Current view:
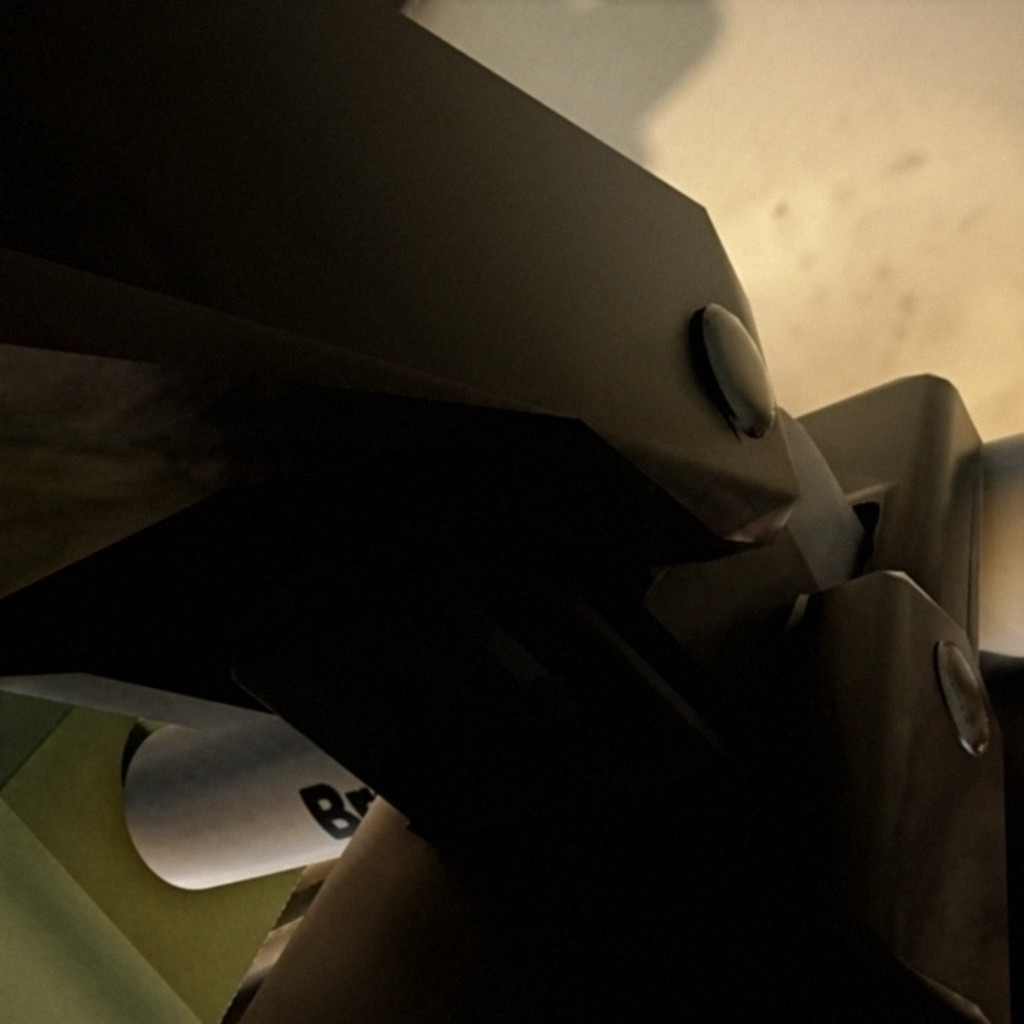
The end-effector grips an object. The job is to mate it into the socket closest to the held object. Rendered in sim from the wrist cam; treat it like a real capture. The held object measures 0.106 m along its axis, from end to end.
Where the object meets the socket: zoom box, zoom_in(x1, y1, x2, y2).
zoom_in(0, 600, 420, 1020)
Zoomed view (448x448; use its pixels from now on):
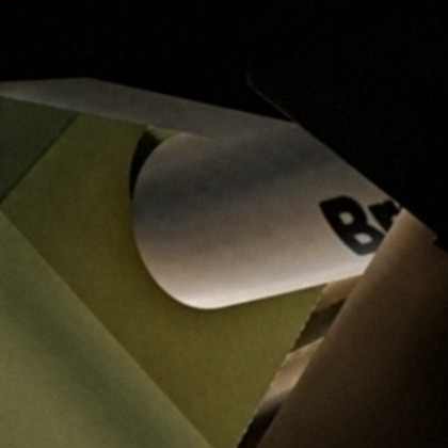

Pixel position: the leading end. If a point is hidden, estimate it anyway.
[204, 218]

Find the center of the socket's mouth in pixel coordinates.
[200, 191]

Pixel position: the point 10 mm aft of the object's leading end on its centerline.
[272, 197]

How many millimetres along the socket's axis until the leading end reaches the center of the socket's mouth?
8.3 mm

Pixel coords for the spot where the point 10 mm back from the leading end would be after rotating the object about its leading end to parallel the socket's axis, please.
[274, 197]

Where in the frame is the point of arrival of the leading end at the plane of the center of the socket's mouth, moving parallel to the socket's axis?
[150, 234]

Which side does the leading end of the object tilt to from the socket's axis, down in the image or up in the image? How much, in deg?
0 degrees

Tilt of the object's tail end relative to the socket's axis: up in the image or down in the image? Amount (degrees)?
0 degrees

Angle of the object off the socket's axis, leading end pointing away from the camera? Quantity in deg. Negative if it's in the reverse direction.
1

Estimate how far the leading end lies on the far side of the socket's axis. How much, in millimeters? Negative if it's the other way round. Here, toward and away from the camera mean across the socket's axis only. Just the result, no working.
-8.1

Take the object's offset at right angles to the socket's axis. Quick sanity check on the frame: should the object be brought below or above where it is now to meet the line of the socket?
Above

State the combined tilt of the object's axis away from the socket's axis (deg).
1
